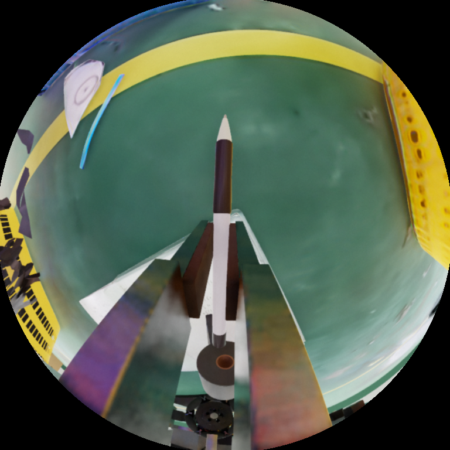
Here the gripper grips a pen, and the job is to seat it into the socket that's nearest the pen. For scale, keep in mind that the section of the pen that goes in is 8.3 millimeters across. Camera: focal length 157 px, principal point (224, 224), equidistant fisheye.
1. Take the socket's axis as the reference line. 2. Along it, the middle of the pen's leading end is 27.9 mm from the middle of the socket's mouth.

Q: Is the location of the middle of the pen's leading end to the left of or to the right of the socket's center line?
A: Left

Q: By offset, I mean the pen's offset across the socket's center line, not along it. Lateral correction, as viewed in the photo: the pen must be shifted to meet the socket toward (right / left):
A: Right

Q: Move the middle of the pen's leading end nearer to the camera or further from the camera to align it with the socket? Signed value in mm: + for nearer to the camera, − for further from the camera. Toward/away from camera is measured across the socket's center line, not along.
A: 0

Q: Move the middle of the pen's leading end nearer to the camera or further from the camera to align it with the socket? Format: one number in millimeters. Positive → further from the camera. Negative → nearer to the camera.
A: 0

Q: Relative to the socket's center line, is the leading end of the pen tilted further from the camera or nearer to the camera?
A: Nearer

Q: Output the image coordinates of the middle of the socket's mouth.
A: (225, 361)

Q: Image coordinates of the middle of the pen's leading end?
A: (219, 344)

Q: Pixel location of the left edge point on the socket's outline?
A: (217, 361)

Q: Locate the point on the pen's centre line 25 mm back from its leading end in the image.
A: (219, 314)

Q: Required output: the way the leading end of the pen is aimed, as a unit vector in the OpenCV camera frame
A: [-0.03, 1.00, 0.02]

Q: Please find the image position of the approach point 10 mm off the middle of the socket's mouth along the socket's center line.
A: (225, 356)

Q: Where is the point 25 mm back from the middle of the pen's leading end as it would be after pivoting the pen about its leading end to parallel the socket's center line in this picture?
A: (218, 320)

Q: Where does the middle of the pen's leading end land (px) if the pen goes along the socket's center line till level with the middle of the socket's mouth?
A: (219, 362)
